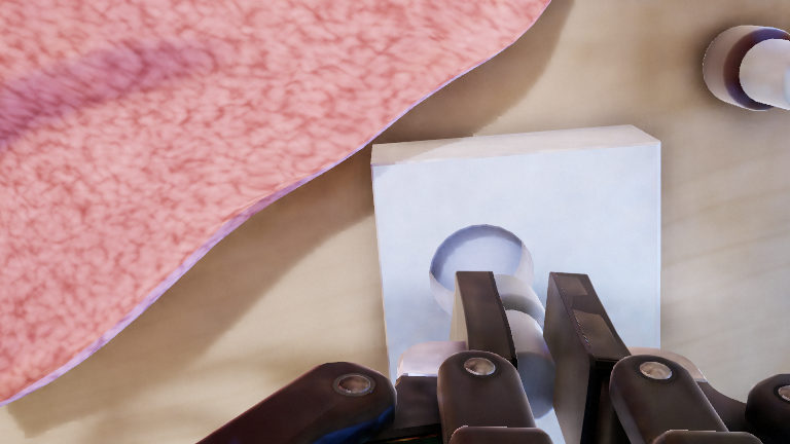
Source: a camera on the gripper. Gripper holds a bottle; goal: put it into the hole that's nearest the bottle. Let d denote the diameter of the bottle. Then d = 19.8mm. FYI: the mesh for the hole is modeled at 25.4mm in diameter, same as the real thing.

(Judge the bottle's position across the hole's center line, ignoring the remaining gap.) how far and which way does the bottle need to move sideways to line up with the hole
0.7 mm left
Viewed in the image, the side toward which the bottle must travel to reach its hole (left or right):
Left
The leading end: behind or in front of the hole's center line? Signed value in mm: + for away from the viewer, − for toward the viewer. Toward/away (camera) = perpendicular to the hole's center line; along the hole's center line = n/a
6.6
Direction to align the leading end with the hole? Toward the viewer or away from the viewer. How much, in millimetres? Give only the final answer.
Toward, 6.6 mm
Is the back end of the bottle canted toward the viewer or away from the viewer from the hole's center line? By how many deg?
Toward, 1°
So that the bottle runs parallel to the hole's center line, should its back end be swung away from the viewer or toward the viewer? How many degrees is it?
Away, 1°
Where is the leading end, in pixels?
[497, 313]
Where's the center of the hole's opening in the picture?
[481, 274]
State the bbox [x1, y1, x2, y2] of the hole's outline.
[429, 224, 534, 324]
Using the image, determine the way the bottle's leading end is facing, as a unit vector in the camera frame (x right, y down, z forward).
[-0.01, -0.23, 0.97]
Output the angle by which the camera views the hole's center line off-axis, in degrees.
19°
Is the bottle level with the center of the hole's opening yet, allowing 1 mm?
No
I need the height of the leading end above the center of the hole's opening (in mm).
10.2 mm
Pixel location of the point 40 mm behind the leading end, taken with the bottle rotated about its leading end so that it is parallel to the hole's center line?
[523, 389]
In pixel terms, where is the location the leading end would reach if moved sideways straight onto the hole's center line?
[486, 288]
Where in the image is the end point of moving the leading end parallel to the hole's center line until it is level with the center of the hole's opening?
[492, 298]
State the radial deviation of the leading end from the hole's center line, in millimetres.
6.6 mm
